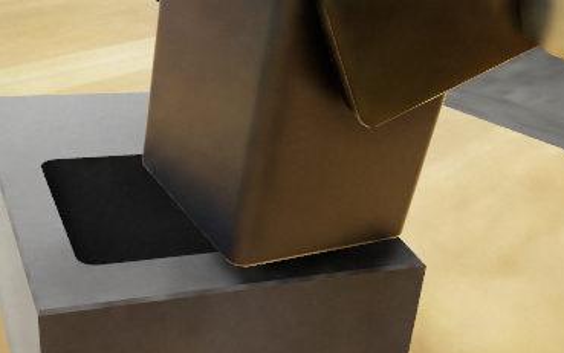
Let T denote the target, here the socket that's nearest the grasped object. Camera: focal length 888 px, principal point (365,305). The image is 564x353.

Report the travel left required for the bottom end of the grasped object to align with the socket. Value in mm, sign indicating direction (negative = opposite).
18.3
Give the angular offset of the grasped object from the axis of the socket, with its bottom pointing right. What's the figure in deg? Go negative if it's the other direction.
-5
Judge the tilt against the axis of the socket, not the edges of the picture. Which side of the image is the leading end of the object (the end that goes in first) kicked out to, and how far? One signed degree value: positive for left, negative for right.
5°
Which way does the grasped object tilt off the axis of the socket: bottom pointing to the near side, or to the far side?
far side
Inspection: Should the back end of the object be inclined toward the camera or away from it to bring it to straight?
The back end should be inclined 3° away from the camera.
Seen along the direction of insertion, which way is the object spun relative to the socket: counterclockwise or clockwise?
It's spun counterclockwise.
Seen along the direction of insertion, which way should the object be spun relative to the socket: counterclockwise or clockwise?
It should be spun clockwise.
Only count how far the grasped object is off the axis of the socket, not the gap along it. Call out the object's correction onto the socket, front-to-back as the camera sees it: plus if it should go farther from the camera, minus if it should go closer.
+4.7 mm
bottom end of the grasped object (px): (272,198)
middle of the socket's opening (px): (168,199)
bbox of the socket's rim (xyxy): [38, 148, 308, 267]
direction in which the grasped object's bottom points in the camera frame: [-0.23, 0.79, 0.57]
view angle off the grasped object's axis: 61 degrees
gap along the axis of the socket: 4.2 mm
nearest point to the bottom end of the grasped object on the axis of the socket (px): (169,178)
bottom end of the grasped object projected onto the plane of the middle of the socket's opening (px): (270,219)
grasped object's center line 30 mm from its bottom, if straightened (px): (287,29)
